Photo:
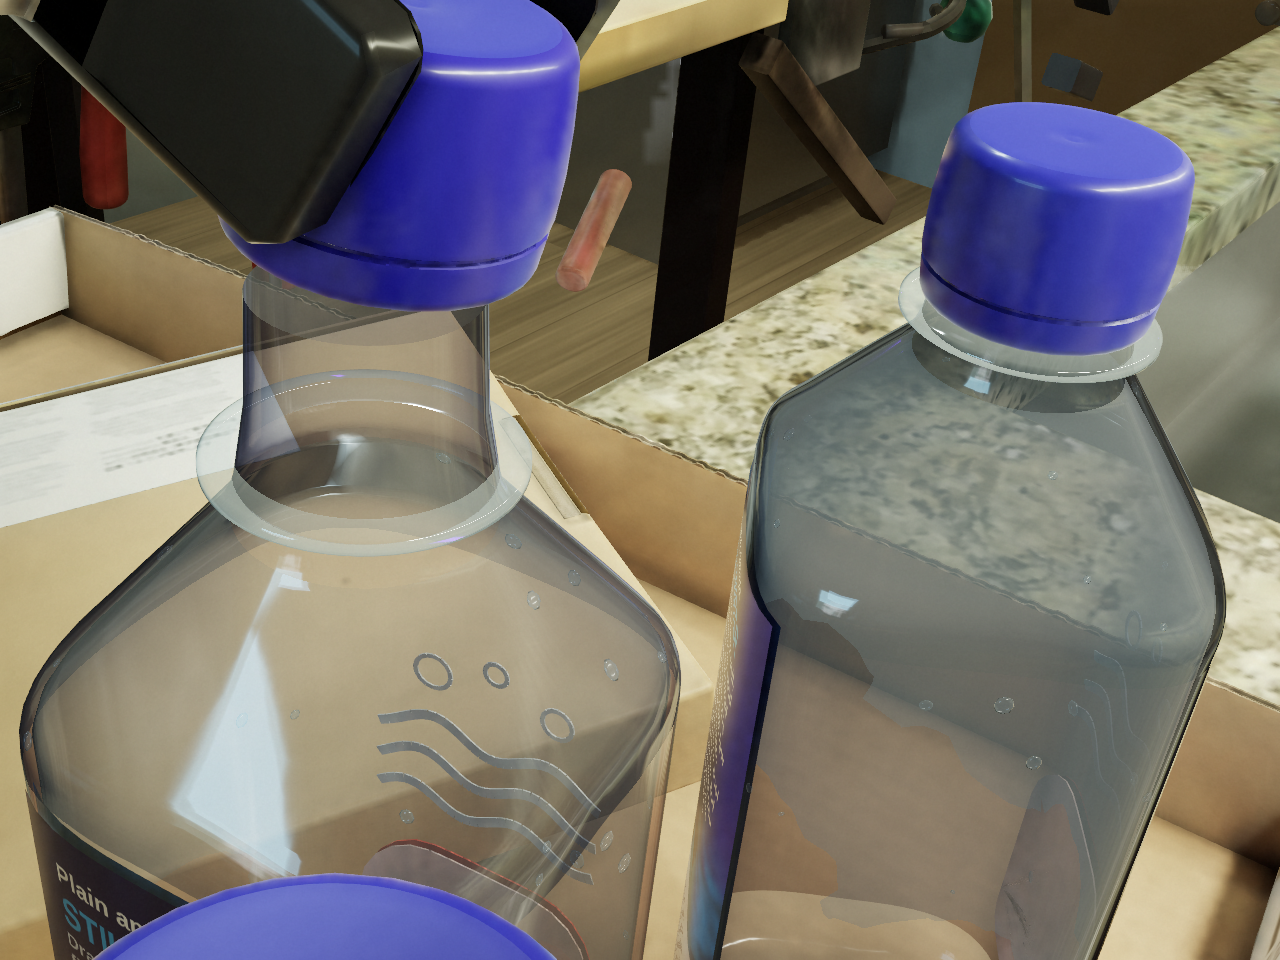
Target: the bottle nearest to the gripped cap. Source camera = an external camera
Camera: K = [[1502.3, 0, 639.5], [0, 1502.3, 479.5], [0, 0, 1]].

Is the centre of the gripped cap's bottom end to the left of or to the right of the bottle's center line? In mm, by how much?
Right, 1.3 mm
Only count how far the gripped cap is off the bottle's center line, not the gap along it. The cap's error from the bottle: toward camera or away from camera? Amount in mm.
Toward camera, 1.1 mm.
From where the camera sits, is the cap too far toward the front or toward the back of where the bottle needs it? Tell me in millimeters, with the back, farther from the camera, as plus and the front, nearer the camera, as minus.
-1.1 mm
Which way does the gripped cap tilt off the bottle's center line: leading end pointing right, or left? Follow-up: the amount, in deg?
Left, 8 degrees
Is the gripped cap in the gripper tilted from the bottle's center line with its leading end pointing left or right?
Left
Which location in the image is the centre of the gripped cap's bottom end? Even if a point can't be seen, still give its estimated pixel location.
[380, 238]
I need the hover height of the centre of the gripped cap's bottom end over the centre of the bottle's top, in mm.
5.6 mm
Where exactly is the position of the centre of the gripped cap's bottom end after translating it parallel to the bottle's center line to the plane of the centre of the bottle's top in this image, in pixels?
[380, 292]
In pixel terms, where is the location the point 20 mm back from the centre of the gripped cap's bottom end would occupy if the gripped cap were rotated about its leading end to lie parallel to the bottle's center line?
[380, 19]
